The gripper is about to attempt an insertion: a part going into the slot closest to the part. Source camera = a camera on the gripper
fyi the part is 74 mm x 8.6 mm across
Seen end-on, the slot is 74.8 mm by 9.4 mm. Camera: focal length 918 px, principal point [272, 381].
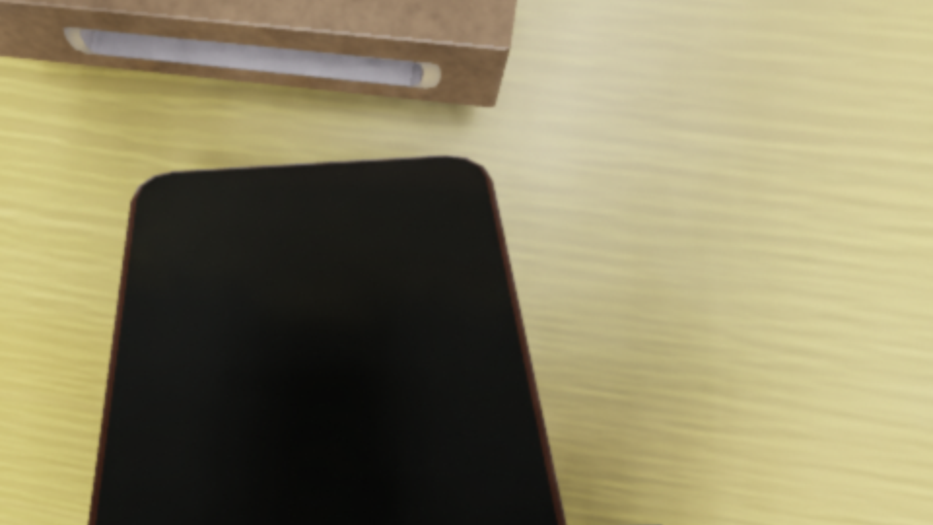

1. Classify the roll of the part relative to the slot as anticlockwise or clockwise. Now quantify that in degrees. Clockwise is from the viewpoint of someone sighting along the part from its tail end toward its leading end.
0°
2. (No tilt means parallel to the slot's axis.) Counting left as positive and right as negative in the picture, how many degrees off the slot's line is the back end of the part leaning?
-7°
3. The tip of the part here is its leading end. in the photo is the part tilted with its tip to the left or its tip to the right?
left
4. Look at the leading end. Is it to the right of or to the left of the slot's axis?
right
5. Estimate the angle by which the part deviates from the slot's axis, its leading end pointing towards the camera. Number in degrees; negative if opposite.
-27
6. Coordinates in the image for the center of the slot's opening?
[248, 57]
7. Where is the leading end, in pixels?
[309, 174]
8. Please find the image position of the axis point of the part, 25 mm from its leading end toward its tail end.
[312, 260]
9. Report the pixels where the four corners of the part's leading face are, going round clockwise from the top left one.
[151, 168], [468, 150], [465, 179], [157, 197]
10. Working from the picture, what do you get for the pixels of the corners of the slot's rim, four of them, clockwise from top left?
[76, 29], [424, 63], [421, 86], [89, 52]
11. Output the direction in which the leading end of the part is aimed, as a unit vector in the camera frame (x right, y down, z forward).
[0.00, -0.80, 0.59]
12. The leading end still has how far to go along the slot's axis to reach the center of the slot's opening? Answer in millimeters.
24 mm
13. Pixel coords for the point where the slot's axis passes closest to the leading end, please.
[228, 160]
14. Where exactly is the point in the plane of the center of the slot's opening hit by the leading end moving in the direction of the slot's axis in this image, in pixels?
[327, 70]
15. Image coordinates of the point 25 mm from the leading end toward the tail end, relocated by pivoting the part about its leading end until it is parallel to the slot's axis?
[289, 287]
